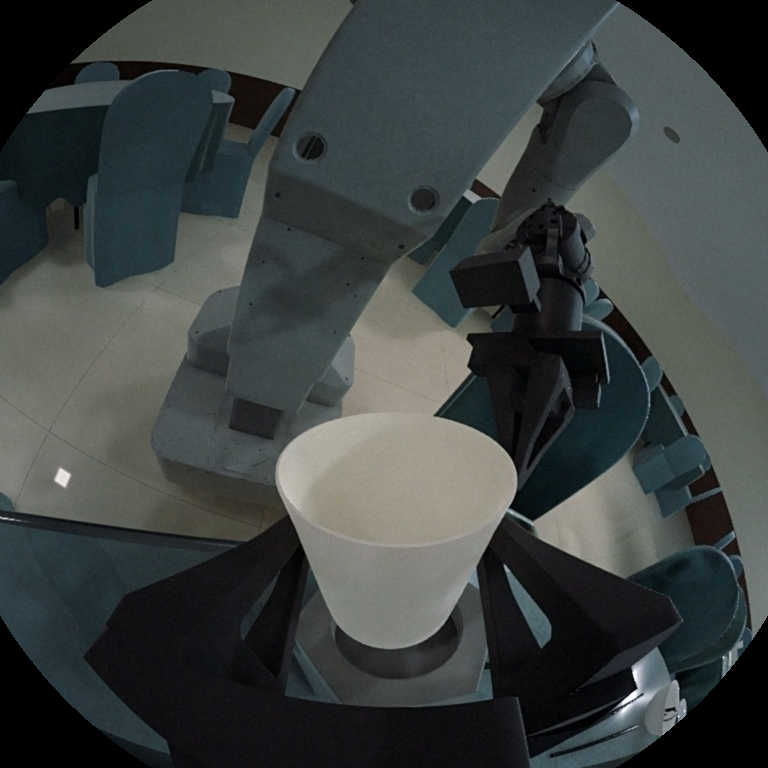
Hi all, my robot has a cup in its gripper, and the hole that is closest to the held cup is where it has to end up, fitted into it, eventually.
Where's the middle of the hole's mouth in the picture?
(397, 621)
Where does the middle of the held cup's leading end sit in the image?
(389, 599)
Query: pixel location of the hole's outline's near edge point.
(393, 679)
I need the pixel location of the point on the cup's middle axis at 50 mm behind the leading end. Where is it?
(394, 515)
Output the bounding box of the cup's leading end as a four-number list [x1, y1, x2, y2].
[330, 557, 448, 650]
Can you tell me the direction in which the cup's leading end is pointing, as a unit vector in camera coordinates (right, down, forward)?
[-0.02, 0.95, 0.30]
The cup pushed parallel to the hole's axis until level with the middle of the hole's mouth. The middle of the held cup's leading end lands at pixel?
(389, 616)
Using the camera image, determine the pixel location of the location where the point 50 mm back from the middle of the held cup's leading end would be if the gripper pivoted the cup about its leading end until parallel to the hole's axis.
(393, 516)
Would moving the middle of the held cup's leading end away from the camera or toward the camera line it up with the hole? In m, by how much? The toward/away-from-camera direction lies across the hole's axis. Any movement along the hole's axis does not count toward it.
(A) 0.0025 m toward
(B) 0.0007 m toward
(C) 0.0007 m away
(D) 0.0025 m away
A
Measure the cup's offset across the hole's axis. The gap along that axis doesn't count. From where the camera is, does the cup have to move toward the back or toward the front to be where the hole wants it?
front
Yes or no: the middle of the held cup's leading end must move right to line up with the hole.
yes
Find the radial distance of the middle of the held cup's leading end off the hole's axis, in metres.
0.0048 m
